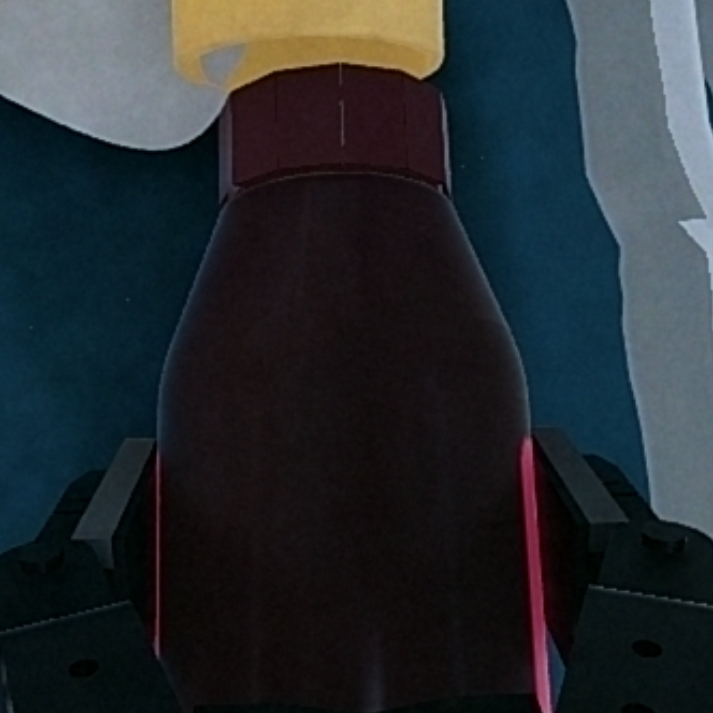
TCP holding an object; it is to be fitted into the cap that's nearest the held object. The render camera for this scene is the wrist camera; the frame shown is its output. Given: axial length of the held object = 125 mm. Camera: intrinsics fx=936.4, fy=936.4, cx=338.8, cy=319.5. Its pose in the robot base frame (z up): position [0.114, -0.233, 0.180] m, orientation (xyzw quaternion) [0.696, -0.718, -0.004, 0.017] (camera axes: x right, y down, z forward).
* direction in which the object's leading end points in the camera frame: [-0.03, -0.98, 0.19]

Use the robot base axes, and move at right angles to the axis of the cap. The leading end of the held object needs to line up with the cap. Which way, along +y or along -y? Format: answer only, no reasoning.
+y
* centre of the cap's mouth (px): (309, 69)

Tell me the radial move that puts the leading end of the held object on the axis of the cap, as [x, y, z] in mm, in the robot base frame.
[0.0, 3.7, 2.2]

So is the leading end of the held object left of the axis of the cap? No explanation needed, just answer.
no

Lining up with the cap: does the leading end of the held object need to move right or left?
left
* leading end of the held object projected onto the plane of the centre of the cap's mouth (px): (332, 72)
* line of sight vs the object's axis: 67 degrees

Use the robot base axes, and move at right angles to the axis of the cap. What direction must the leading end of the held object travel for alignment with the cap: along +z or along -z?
+z
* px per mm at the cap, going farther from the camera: 1.5
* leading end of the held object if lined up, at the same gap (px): (310, 113)

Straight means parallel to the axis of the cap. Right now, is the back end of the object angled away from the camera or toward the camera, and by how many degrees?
Toward the camera, 13 degrees

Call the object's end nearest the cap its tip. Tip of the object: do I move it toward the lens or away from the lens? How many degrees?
Toward the lens, 13°
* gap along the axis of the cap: 7.0 mm

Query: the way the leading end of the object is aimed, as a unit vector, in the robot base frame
[0.98, 0.00, -0.22]

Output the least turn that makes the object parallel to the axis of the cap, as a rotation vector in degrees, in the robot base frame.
[0, -13, 0]
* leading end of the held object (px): (333, 115)

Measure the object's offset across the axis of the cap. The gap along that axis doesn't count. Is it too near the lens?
No
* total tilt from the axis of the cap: 13 degrees
